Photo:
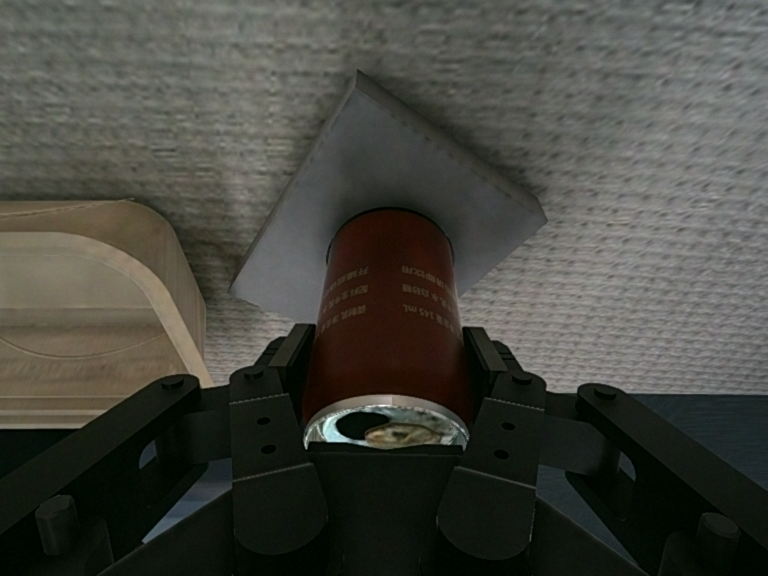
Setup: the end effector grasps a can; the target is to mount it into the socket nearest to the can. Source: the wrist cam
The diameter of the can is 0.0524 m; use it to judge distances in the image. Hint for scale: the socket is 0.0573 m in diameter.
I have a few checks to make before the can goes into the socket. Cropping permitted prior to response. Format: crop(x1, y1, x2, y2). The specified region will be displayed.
crop(170, 150, 540, 520)
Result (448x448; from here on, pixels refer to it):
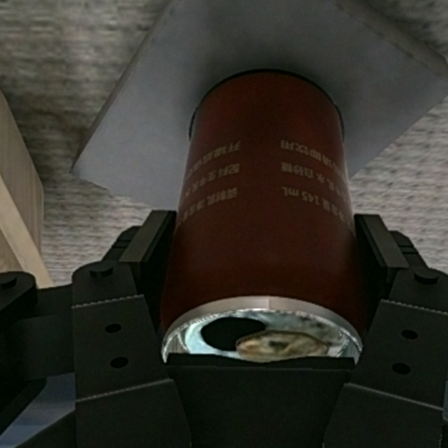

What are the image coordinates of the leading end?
(266,129)

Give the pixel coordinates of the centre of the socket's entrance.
(266,138)

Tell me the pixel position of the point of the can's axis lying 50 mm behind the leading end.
(264,238)

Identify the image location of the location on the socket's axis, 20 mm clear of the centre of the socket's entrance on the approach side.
(267,177)

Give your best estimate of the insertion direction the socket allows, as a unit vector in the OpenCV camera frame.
[0.00, -0.70, 0.71]

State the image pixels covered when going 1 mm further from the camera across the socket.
2.0

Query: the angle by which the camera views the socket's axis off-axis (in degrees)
42°

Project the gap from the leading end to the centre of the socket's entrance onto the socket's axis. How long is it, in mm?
1.2 mm

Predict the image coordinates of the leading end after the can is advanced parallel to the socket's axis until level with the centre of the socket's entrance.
(266,127)

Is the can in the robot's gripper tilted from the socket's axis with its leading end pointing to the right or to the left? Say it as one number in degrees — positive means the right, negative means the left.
1

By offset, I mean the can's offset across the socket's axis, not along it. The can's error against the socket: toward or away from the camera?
Toward

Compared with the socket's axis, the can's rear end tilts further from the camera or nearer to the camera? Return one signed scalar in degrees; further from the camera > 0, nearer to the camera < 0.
-1

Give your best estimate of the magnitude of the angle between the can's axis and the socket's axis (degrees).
2°
